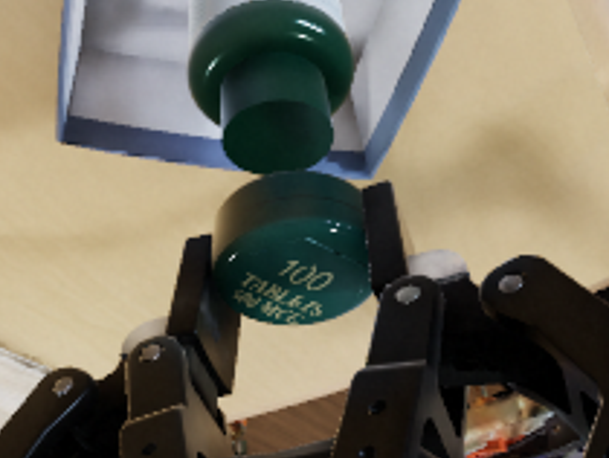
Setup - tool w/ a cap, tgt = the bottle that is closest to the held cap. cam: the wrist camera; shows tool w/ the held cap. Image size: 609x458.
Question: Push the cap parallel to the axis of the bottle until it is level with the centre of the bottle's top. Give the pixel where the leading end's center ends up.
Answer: (283, 137)

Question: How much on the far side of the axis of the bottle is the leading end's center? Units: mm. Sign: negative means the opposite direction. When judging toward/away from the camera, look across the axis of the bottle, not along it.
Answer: -0.9

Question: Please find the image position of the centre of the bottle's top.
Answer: (278, 140)

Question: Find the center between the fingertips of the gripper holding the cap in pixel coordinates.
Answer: (299, 241)

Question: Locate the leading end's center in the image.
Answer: (294, 225)

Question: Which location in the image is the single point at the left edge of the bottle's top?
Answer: (221, 145)

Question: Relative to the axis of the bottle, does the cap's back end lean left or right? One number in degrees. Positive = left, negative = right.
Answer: 1

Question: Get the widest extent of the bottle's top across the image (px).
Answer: 113 px

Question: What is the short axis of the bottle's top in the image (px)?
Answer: 76 px

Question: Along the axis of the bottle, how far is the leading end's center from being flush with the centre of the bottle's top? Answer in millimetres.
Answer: 30.3 mm

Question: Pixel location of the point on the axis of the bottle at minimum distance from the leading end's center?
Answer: (287, 228)

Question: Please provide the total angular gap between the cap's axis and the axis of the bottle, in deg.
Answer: 5°
